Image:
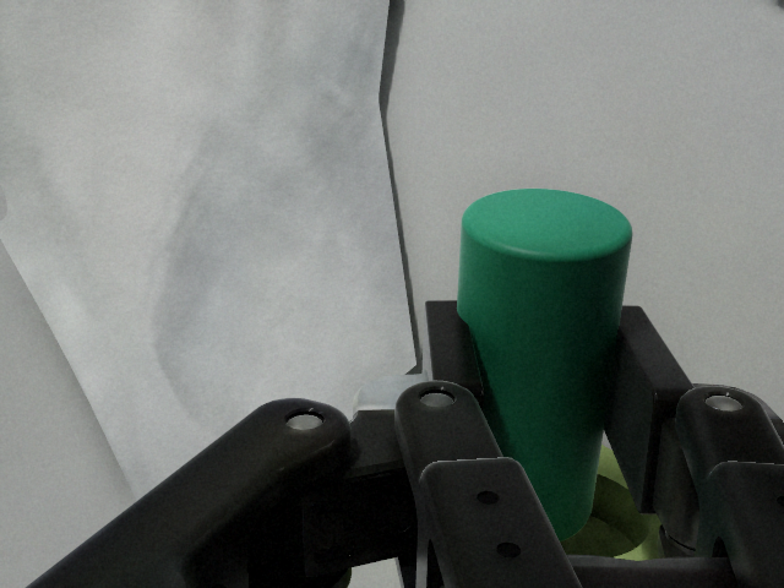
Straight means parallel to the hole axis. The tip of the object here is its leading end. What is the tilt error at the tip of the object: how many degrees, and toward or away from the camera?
8.0° away from the camera
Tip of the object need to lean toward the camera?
Yes
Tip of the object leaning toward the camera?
No
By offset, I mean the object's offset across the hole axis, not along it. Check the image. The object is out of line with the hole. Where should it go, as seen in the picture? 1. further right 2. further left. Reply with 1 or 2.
1
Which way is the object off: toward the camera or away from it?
Toward the camera, 2.4 mm.
